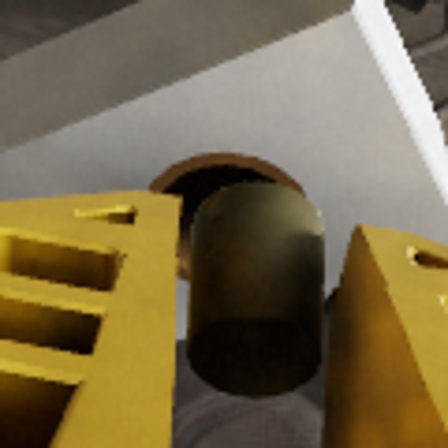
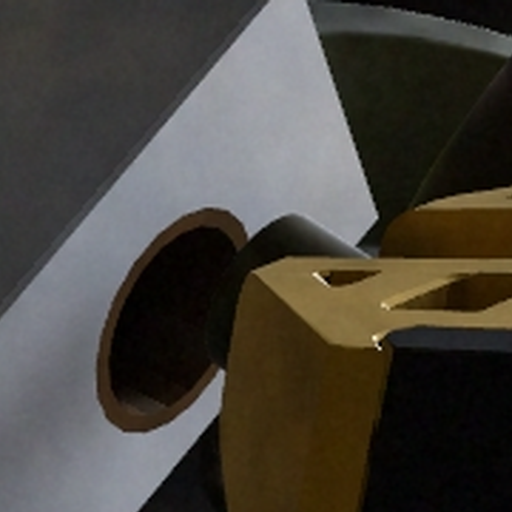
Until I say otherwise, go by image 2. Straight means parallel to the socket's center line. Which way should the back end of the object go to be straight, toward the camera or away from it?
Toward the camera, by 3°.

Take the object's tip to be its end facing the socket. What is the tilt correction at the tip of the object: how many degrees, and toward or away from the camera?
3° away from the camera

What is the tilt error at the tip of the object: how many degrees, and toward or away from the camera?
3° toward the camera

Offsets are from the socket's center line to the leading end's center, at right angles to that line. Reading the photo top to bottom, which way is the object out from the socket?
Toward the top

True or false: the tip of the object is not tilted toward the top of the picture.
False

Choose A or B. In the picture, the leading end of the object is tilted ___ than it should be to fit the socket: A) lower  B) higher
B

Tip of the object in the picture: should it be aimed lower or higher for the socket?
lower
